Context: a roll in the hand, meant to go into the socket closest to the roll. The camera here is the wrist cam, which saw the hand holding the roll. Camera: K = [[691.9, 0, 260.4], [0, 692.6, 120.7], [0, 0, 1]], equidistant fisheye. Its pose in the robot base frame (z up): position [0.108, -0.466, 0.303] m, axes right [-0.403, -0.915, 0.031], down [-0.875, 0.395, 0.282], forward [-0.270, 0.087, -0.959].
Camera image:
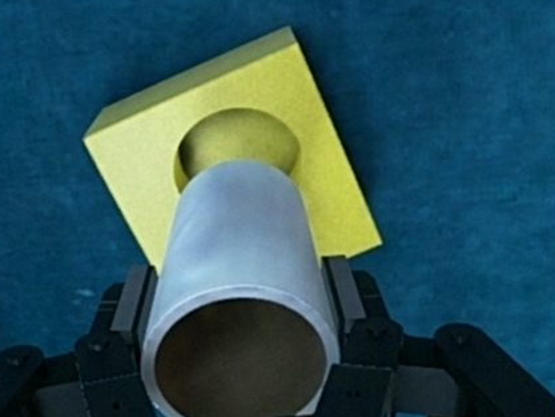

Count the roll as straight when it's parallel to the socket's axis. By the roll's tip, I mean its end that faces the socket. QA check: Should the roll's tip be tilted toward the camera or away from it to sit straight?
The tip should be tilted 2.5° toward the camera.

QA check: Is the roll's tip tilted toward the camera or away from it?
The tip is tilted 2.5° away from the camera.

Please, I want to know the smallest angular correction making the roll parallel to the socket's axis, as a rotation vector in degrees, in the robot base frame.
[-1, -2, 0]

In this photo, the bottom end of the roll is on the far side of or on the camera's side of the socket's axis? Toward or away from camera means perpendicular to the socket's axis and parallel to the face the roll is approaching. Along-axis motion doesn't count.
far side

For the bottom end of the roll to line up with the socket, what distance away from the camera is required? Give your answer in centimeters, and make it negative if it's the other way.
-0.9

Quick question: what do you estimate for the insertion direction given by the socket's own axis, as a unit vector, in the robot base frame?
[0.00, 0.00, -1.00]

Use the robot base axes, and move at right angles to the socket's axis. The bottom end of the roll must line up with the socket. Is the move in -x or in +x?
+x
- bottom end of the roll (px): (239, 219)
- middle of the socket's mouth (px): (238, 168)
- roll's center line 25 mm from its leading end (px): (239, 248)
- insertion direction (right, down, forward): [-0.03, -0.28, 0.96]
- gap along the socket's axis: 3.0 cm
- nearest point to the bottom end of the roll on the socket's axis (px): (238, 197)
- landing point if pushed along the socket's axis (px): (239, 188)
